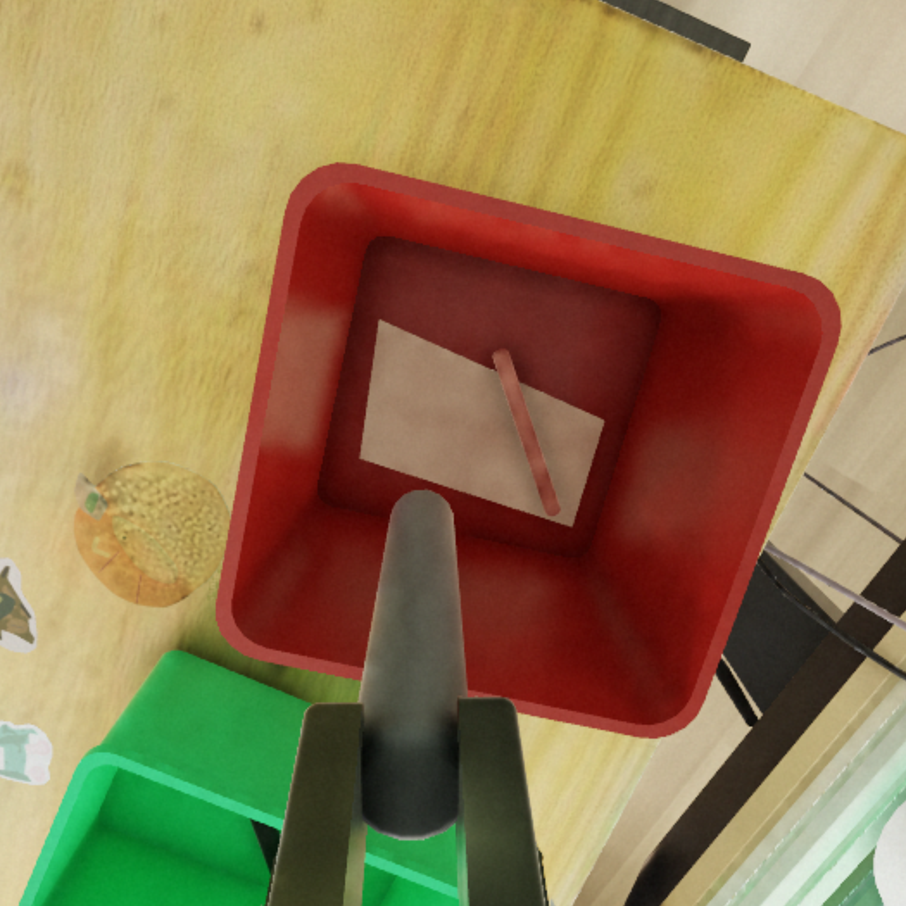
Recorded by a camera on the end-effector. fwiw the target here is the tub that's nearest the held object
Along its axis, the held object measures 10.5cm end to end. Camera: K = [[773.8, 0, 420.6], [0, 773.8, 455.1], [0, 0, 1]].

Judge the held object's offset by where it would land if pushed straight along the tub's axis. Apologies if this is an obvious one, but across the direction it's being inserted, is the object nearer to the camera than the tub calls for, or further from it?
further

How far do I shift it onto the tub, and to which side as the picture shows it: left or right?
23.9 mm to the right

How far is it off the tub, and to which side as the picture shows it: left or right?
23.9 mm to the left

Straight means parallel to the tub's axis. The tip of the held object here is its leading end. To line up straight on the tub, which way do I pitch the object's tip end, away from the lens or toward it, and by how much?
Toward the lens, 1.8°

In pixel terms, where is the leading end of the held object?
[422, 517]

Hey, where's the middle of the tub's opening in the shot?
[512, 478]

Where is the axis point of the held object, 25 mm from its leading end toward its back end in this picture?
[420, 553]

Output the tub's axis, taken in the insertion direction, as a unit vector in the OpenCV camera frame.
[0.02, -0.26, 0.96]

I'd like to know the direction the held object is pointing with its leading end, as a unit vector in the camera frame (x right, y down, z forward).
[0.02, -0.23, 0.97]

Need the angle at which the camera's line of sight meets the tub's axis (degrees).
18.0°

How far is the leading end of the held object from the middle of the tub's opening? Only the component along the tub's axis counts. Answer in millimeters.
4.7 mm

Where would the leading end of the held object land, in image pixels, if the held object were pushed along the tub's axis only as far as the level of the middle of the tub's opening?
[422, 511]

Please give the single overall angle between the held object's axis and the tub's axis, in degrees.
1.8°
